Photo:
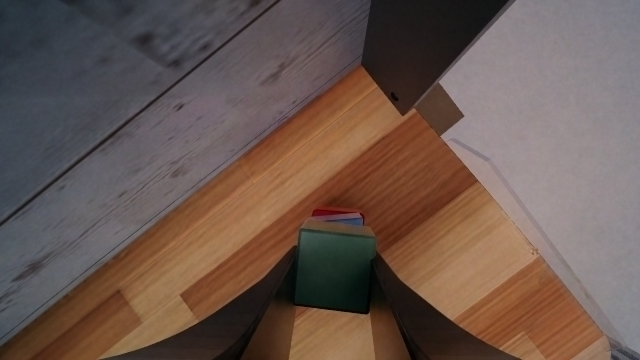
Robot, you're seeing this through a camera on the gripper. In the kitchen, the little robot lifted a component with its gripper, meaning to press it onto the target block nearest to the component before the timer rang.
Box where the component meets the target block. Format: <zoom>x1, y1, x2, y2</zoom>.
<zoom>280, 200, 390, 310</zoom>
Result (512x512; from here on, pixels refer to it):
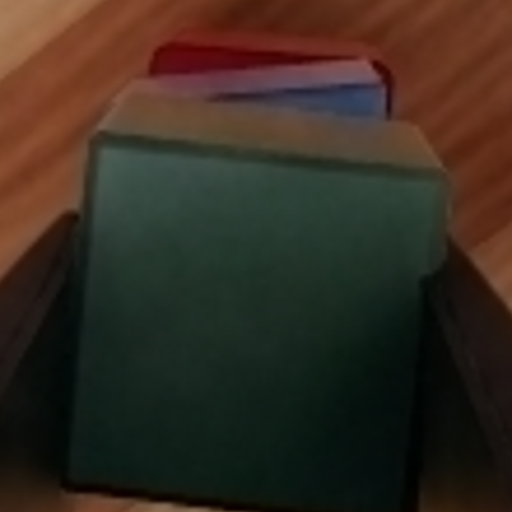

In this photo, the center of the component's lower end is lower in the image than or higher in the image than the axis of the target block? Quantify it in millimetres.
0 mm

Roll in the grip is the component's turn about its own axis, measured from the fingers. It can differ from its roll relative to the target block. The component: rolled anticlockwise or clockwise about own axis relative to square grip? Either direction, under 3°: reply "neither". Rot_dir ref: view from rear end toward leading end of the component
clockwise

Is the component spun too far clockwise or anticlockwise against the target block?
clockwise

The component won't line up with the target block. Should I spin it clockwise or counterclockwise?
Spin it 11° counterclockwise.

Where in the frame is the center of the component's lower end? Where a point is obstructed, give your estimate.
(254, 253)

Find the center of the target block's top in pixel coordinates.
(254, 236)

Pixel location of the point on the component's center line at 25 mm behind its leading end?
(251, 321)

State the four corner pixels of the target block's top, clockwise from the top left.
(100, 103), (386, 81), (410, 371), (124, 389)

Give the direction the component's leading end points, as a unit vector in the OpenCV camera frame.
[0.05, 0.00, 1.00]

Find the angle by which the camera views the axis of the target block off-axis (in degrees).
11°

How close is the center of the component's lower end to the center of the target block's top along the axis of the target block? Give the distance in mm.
Unclear when looking along the axis: roughly 1 to 18 mm. A look from the side would settle it.

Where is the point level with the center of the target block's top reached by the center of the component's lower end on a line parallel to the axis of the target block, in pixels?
(256, 237)

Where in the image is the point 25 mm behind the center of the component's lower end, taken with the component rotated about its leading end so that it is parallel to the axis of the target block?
(248, 317)
